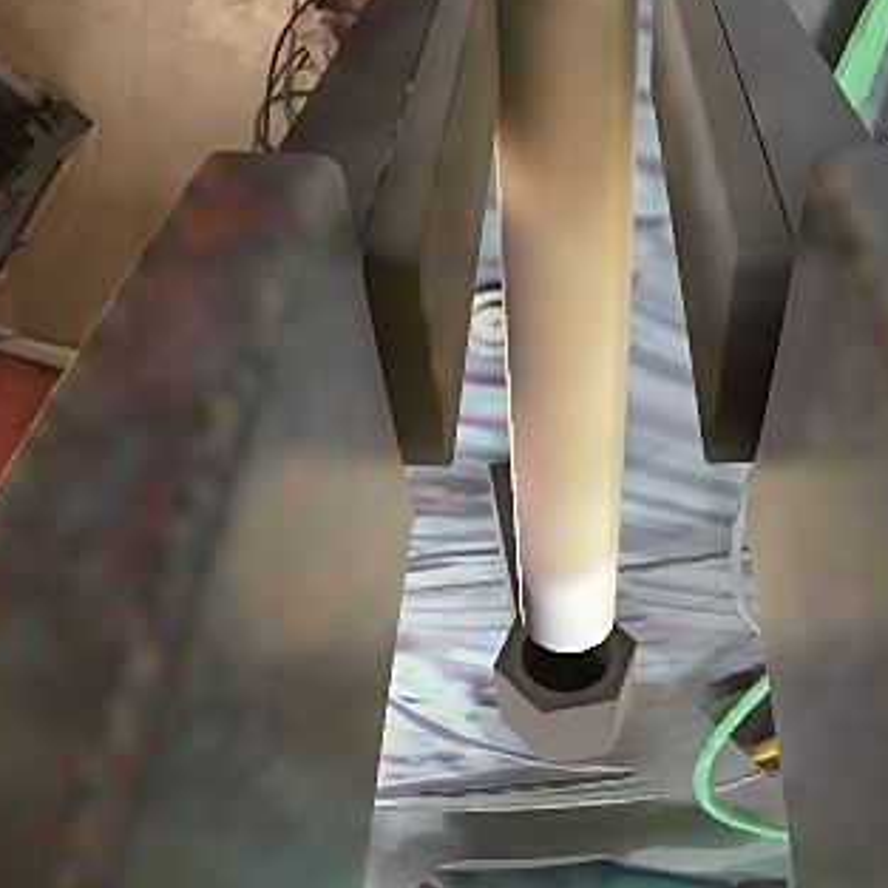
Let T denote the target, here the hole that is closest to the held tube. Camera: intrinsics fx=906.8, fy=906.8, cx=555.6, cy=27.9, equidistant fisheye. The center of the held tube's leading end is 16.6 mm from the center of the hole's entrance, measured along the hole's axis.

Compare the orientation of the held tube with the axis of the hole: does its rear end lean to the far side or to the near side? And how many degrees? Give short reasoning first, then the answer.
If it were straight, the held tube would be seen about 30° from end-on
It's seen about 34° from end-on
Its rear end leans 34 - 30 = 4° to the far side, so its leading end points to the near side
=> 4° to the far side
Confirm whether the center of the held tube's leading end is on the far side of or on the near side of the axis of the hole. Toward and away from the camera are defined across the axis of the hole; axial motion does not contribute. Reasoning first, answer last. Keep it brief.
Leading end at (568, 618), hole at (566, 654)
Gap along the axis ≈ 16.6 mm
Pushed straight in, it lands at (568, 661)
Its miss has a component of 7.2 px to the near side
Scale that way ≈ 4.72 px/mm
Offset = 7.2 / 4.72 = 1.5 mm
=> Near side
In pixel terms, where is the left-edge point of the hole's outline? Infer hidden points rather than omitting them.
(520, 654)
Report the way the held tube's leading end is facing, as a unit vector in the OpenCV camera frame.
[0.01, 0.95, 0.32]
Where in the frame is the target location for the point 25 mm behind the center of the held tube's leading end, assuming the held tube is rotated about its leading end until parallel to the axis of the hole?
(567, 534)
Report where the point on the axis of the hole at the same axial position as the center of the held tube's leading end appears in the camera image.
(565, 610)
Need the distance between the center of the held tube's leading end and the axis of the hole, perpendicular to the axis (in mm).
1.6
